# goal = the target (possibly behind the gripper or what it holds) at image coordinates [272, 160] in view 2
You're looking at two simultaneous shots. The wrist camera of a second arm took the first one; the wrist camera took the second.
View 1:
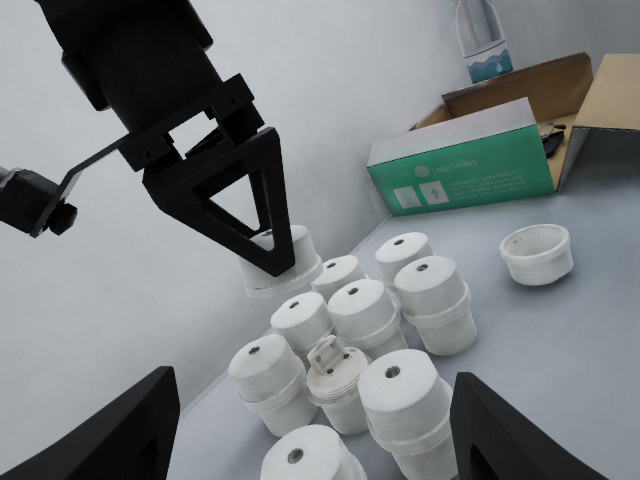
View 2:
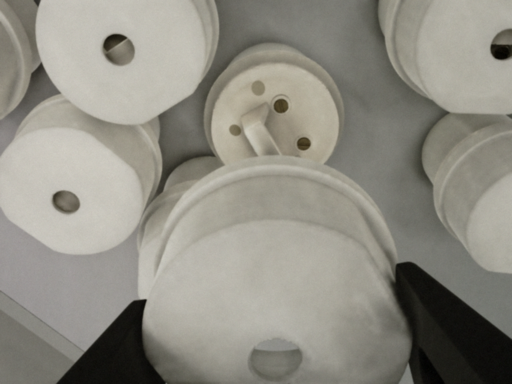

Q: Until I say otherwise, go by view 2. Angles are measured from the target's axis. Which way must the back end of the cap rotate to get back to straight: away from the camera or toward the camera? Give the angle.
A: Away from the camera, 8°
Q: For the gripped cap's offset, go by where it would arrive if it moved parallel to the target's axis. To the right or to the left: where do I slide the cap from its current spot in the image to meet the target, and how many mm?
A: To the right, 2.1 mm
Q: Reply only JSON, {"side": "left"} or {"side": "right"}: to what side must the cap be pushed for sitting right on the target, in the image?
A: {"side": "right"}
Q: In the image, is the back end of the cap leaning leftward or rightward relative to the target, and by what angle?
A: Leftward, 2°
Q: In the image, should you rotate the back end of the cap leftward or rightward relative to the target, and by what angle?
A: Rightward, 2°
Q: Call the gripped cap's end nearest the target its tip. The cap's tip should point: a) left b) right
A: a
